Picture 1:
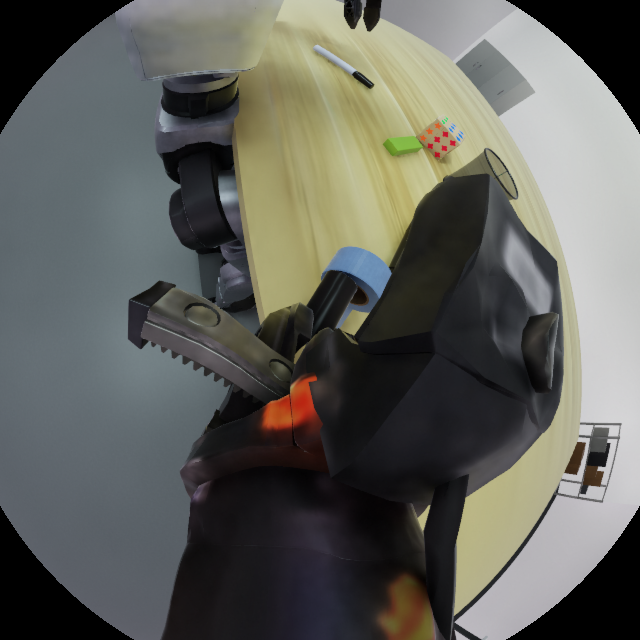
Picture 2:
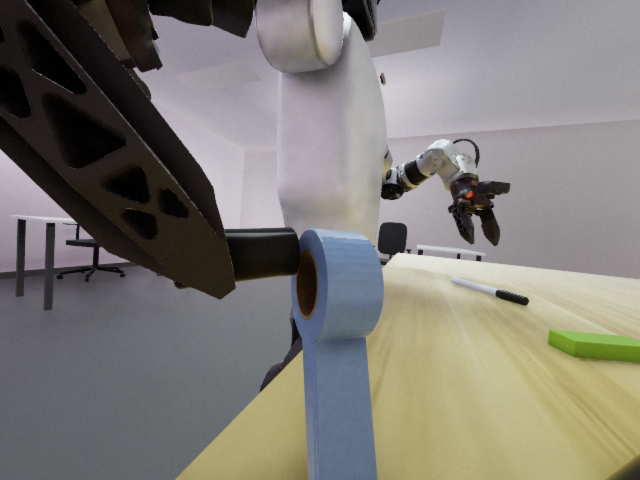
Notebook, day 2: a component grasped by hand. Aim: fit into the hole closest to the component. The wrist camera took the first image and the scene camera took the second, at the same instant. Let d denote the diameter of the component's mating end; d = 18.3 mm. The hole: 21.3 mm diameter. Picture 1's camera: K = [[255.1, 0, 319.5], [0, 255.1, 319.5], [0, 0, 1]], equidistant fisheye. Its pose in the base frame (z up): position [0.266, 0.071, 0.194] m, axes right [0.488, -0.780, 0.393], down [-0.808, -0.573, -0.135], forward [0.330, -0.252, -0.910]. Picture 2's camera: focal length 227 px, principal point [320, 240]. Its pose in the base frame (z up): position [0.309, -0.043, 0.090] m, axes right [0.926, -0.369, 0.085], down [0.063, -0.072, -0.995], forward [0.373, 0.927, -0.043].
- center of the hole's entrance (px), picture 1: [349, 292]
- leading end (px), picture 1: [342, 280]
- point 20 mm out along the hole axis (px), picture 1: [333, 321]
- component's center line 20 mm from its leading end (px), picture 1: [323, 312]
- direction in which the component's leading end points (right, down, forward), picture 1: [0.49, -0.84, 0.21]
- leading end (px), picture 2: [293, 250]
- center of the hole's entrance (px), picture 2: [305, 283]
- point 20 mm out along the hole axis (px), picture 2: [244, 284]
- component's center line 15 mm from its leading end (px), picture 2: [252, 254]
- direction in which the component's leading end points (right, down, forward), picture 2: [0.91, -0.05, 0.41]
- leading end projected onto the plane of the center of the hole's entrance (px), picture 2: [299, 251]
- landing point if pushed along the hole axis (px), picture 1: [344, 276]
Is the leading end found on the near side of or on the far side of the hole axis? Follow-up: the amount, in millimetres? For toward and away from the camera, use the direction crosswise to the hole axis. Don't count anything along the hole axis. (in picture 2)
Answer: 8.5 mm to the far side
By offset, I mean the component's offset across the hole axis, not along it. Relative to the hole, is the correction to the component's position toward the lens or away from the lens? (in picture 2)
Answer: Toward the lens
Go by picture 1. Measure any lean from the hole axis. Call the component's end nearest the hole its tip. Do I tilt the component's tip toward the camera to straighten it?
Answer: No.
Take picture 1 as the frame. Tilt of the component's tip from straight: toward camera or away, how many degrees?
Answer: Toward, 7°
